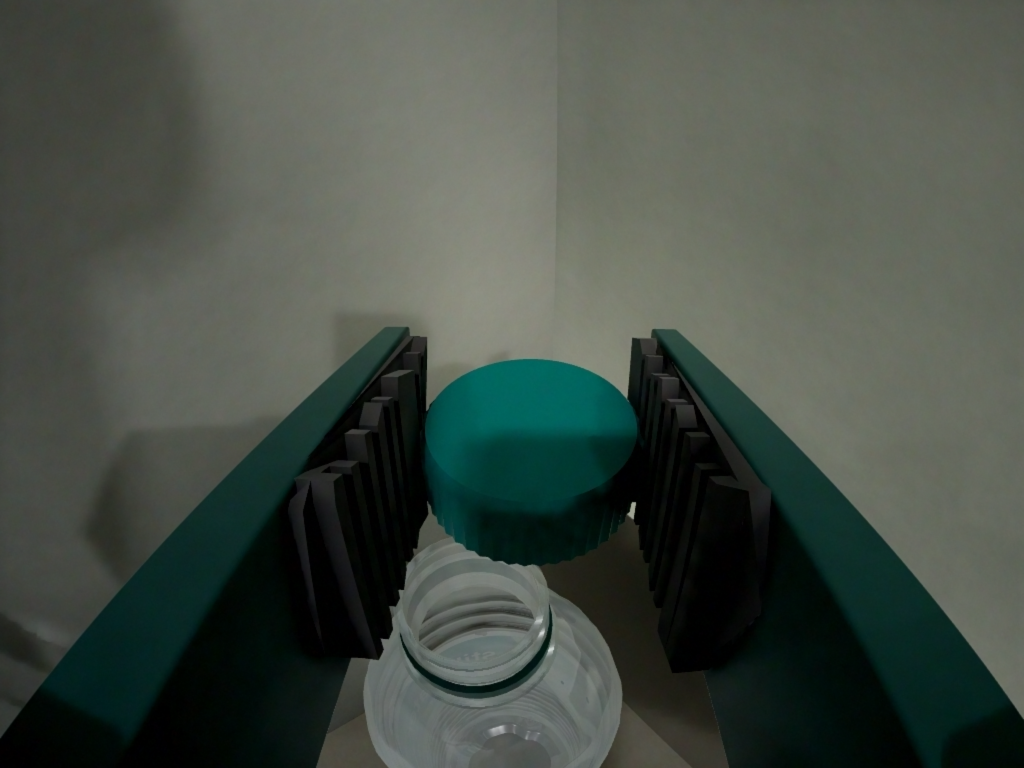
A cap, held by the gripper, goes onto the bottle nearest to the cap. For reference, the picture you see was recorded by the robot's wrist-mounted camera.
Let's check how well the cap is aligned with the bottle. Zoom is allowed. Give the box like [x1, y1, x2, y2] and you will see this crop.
[350, 288, 830, 768]
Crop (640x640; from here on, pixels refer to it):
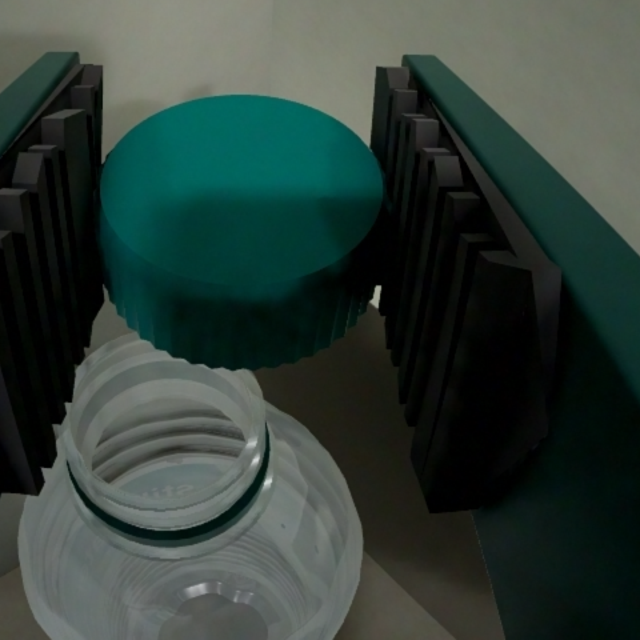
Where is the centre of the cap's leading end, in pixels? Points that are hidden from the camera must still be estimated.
(240, 253)
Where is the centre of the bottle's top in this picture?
(159, 410)
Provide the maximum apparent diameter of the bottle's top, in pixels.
210 px
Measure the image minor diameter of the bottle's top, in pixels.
183 px
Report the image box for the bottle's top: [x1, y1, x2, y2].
[56, 325, 265, 510]
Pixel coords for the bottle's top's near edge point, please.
(165, 510)
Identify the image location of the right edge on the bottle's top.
(266, 401)
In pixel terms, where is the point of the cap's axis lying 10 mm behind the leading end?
(241, 189)
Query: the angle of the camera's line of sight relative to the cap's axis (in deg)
42°
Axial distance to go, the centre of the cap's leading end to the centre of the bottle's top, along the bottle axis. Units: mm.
21.9 mm
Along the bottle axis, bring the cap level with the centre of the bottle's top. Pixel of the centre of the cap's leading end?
(240, 351)
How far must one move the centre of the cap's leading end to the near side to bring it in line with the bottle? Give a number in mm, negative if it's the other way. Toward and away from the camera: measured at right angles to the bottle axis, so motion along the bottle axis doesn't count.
8.3
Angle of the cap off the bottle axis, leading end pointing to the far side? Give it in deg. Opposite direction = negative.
-3
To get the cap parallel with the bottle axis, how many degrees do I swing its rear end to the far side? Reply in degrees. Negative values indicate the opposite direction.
-3
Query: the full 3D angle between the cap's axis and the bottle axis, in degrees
3°
